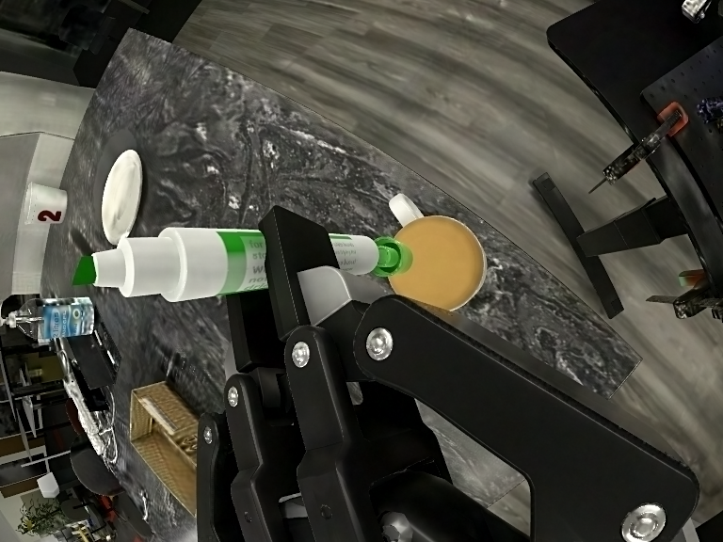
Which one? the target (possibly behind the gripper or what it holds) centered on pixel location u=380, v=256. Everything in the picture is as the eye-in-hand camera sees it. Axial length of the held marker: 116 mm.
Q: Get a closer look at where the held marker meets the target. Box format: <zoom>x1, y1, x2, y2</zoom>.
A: <zoom>330, 190, 430, 290</zoom>
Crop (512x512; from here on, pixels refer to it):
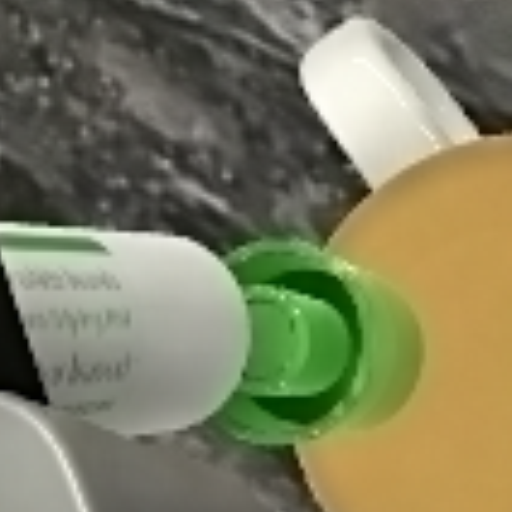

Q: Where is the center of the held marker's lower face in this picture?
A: (164, 332)

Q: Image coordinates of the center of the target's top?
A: (256, 339)

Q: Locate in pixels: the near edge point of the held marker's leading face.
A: (253, 343)

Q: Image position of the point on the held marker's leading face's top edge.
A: (172, 235)

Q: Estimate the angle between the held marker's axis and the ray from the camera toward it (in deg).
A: 28

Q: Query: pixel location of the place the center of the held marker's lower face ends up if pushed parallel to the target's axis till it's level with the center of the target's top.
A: (183, 334)

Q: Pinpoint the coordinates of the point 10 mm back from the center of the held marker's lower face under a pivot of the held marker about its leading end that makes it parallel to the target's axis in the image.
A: (117, 327)

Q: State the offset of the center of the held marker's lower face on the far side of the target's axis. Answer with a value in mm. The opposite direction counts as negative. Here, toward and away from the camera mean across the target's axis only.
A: 6.9

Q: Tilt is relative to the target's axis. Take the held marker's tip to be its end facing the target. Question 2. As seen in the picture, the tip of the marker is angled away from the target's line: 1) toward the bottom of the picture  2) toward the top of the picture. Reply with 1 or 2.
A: 2

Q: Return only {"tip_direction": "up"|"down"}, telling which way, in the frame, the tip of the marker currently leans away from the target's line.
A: {"tip_direction": "up"}

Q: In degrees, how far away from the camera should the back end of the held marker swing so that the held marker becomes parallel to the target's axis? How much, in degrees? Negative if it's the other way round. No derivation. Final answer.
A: -5
